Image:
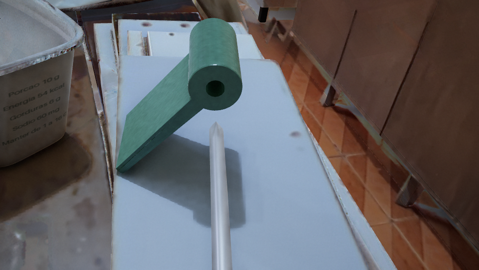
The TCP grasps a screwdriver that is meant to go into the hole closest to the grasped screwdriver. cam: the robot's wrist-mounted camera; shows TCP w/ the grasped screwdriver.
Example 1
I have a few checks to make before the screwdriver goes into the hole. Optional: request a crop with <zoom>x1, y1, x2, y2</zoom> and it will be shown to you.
<zoom>150, 60, 290, 200</zoom>
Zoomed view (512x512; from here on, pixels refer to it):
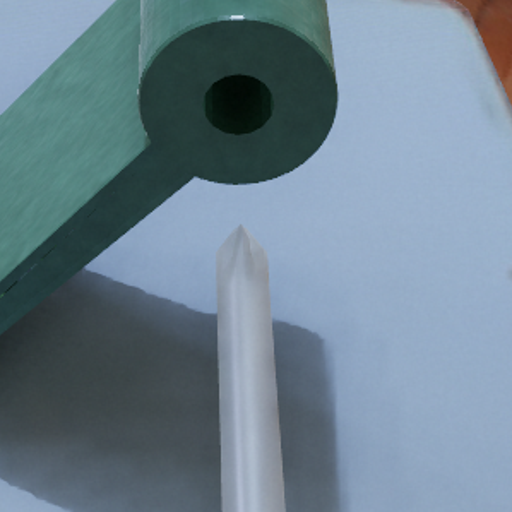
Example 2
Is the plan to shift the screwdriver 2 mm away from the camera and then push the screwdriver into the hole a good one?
Not yet. Swing the screwdriver's tail end 5° away from the camera, pivoting on its leading end. Then make that move, and slide it straight in.
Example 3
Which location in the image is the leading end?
[240, 227]
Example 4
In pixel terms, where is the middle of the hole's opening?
[238, 105]
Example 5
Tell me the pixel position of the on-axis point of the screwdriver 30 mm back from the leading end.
[248, 420]
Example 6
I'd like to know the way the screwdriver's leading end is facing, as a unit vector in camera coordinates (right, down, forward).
[-0.06, -0.55, 0.83]
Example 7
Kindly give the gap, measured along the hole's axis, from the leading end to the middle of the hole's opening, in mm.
24 mm
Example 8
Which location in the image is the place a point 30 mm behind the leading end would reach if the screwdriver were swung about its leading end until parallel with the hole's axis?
[249, 446]
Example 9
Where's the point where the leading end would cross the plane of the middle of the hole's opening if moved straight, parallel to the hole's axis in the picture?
[234, 91]
